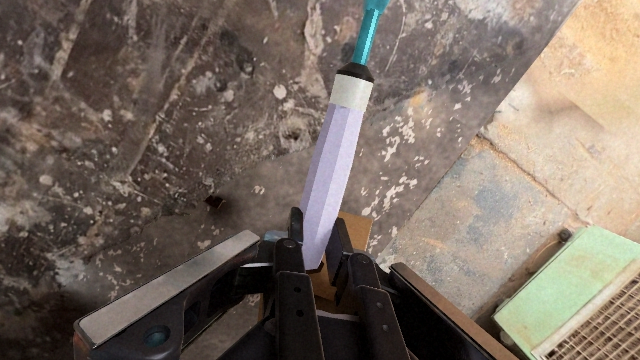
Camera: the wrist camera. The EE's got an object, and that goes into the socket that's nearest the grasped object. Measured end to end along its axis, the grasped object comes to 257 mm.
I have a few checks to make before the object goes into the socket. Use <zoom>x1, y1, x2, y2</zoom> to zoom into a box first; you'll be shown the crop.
<zoom>240, 150, 430, 340</zoom>
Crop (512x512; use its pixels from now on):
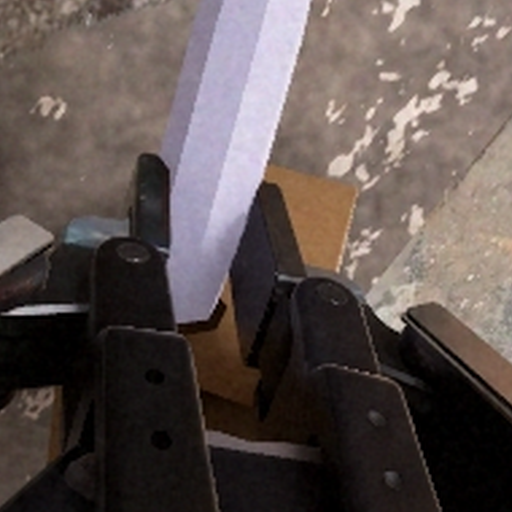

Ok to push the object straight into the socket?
No. Swing the object's back end 5° left, pivoting on its leading end. Move the object 3.6 mm away from the camera. Then push it straight in.

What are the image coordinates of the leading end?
(176, 295)

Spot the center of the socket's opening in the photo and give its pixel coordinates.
(177, 303)

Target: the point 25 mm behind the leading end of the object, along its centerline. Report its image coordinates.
(201, 202)

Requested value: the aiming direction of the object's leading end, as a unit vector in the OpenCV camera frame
[-0.24, 0.92, 0.29]

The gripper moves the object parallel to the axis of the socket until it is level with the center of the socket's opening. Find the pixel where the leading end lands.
(173, 312)
